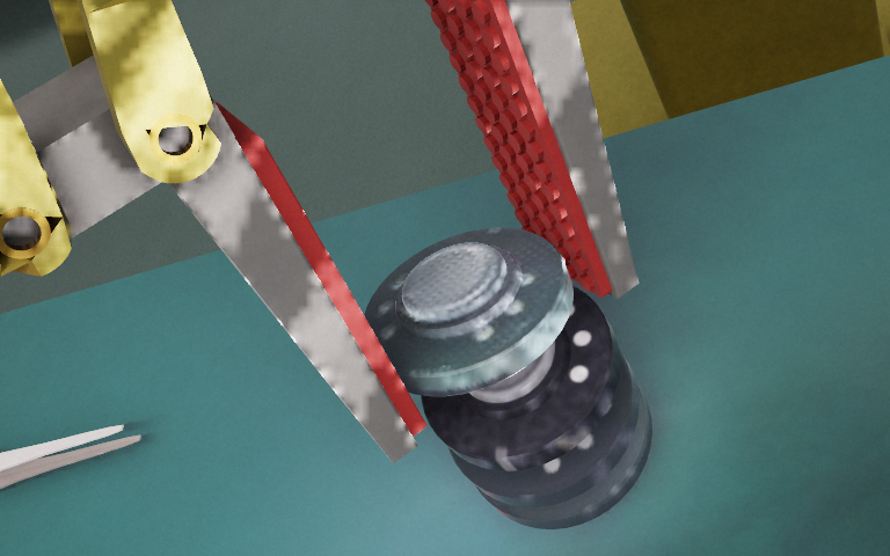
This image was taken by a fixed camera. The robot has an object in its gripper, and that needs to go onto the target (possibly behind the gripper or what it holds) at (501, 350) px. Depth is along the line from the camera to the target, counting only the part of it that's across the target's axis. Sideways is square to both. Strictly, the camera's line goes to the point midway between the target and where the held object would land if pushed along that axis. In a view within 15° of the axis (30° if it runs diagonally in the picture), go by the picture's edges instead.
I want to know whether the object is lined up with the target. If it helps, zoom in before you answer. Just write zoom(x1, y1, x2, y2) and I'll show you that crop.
zoom(360, 180, 640, 460)
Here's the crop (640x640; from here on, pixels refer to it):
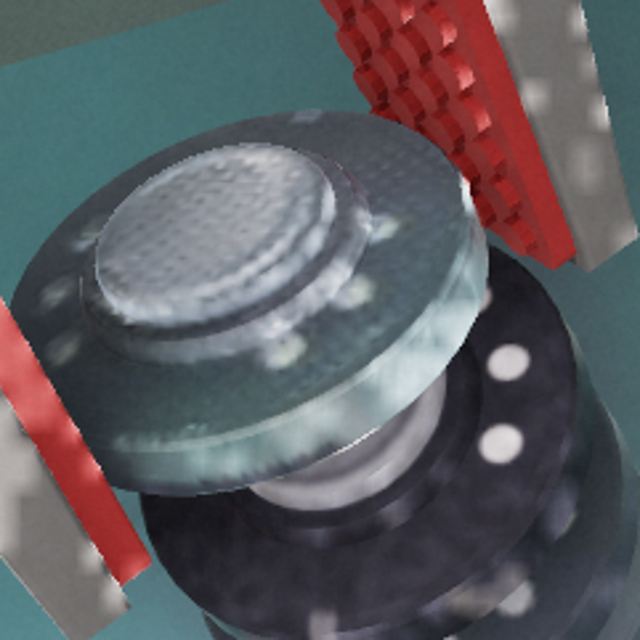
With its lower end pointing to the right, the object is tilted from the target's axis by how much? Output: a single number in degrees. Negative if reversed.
-11
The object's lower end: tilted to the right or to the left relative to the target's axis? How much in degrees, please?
11° left
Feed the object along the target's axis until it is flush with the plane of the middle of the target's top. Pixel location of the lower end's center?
(290, 362)
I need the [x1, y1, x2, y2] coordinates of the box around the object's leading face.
[27, 158, 488, 499]
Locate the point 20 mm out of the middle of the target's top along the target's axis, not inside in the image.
(211, 250)
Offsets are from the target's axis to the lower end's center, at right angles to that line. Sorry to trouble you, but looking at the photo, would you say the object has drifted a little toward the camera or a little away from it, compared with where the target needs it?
away
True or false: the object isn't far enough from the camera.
False
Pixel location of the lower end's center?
(252, 316)
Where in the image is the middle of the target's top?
(324, 390)
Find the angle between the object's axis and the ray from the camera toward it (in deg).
52
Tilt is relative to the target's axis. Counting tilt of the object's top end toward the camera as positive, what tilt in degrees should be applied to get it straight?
11°
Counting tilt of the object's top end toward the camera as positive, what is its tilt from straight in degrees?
-11°
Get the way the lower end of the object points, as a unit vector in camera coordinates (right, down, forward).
[0.35, 0.74, 0.57]
